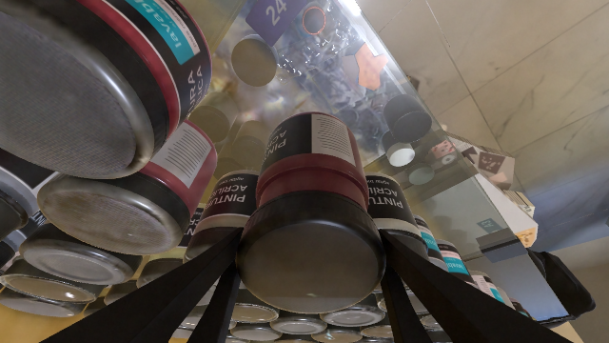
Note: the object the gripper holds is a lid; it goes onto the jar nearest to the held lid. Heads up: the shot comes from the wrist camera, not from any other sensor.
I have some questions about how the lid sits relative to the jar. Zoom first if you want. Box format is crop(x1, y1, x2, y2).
crop(200, 133, 410, 343)
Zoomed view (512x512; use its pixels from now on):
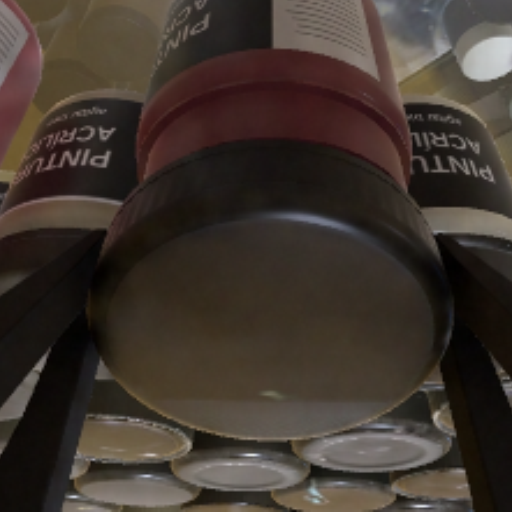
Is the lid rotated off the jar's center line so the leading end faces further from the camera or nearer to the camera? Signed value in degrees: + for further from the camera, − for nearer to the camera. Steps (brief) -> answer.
Leading end at [268, 278]
10 mm back along its center line: [269, 319]
If it were straight, that would be at [268, 326]
The difference has a component of 5.7 px nearer to the camera
At about 2.31 px/mm, that's 5.7 / 2.31 = 2.5 mm
Its tail end leans asin(2.5 / 10) = 14° that way, so its leading end points further from the camera
=> 14
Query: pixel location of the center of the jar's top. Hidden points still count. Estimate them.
[273, 229]
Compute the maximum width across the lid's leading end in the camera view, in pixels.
334 px
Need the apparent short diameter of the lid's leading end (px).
241 px
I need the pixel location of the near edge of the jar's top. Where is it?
[273, 135]
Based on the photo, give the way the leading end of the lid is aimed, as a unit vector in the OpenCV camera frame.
[0.02, -0.47, 0.88]
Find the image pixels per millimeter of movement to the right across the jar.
4.4
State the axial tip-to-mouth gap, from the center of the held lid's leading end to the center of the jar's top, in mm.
11.6 mm
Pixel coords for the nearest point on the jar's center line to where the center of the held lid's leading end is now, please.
[273, 277]
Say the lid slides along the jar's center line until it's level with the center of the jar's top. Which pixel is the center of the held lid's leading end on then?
[268, 230]
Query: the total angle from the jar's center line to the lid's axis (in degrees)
14°
